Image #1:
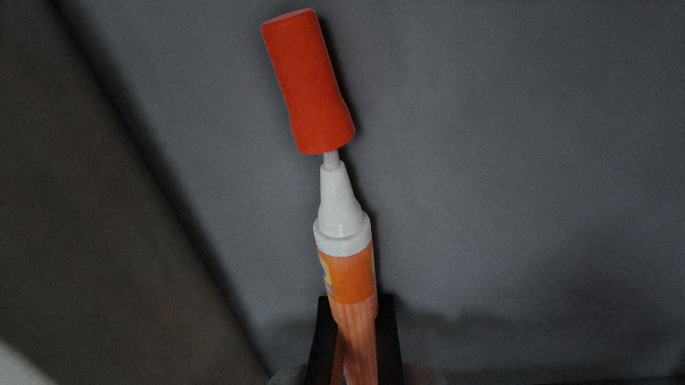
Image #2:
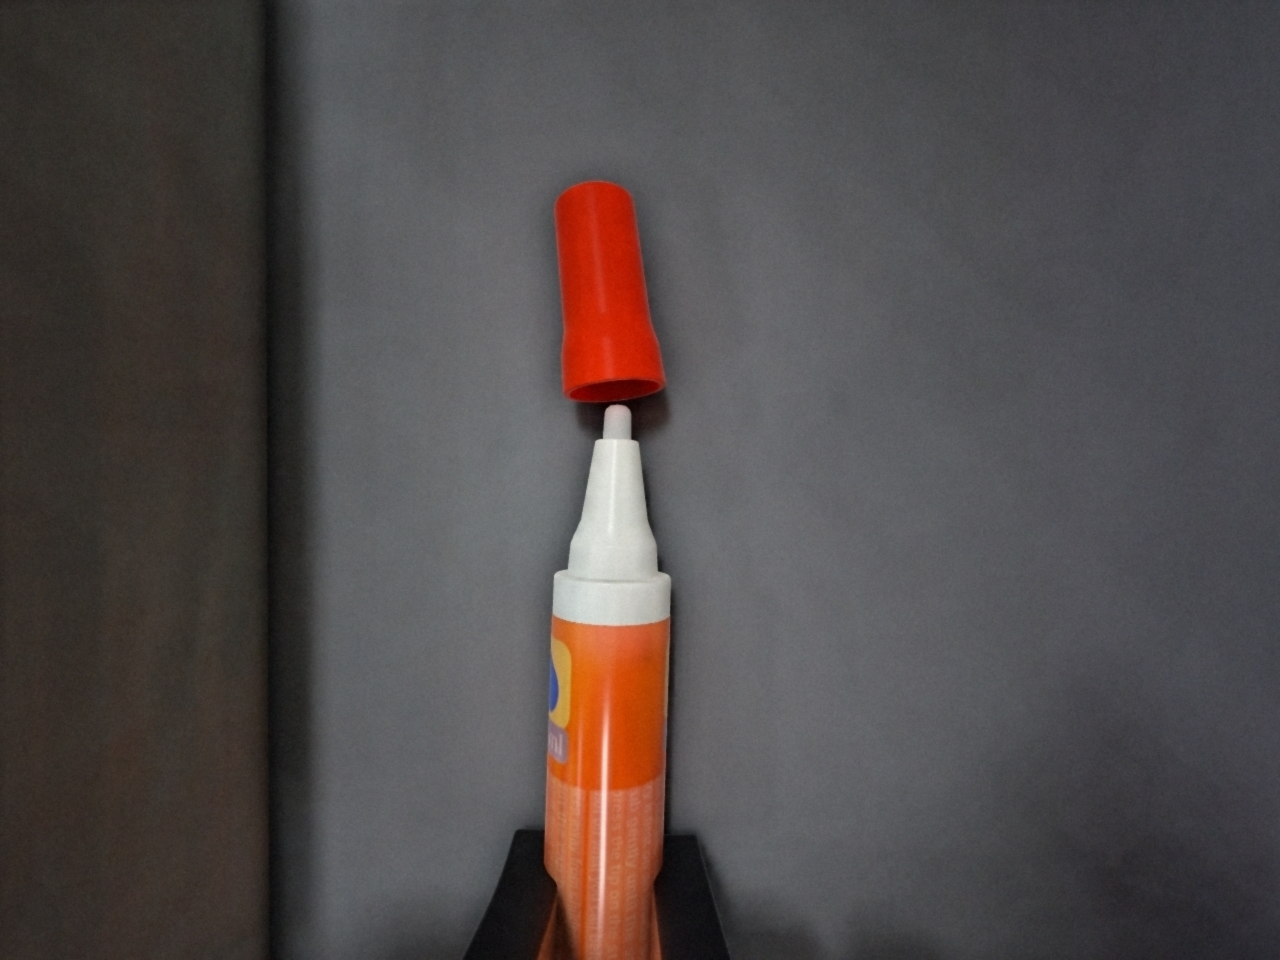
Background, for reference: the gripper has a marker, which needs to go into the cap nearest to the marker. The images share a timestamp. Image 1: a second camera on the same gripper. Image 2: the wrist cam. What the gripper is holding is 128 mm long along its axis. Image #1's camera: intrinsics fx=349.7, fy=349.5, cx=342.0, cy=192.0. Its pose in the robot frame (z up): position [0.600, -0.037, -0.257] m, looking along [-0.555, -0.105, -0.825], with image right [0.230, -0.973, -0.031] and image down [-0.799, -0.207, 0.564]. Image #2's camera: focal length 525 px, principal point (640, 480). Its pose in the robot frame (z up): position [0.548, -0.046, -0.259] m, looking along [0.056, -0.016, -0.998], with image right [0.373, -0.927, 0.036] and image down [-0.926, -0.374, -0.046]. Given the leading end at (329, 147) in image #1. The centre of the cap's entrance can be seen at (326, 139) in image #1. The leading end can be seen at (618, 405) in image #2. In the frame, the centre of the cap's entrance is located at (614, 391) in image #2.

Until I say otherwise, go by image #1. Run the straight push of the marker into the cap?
Not yet. Tilt the marker's back end 8.1° right, pivoting on its leading end. Then slide it straight in.
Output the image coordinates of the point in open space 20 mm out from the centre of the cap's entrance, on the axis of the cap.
(347, 204)
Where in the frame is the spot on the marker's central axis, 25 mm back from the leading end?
(342, 227)
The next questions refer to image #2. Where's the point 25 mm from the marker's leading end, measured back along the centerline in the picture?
(612, 585)
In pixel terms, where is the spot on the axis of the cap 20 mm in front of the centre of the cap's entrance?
(630, 532)
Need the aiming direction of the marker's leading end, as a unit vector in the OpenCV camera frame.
[0.03, -1.00, 0.05]
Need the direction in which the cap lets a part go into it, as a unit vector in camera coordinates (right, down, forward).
[-0.11, -0.99, 0.04]
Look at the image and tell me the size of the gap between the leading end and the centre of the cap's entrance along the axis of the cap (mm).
2.2
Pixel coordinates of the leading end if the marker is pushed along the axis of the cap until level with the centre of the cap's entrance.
(616, 390)
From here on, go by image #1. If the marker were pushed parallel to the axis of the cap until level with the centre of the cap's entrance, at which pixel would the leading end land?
(326, 139)
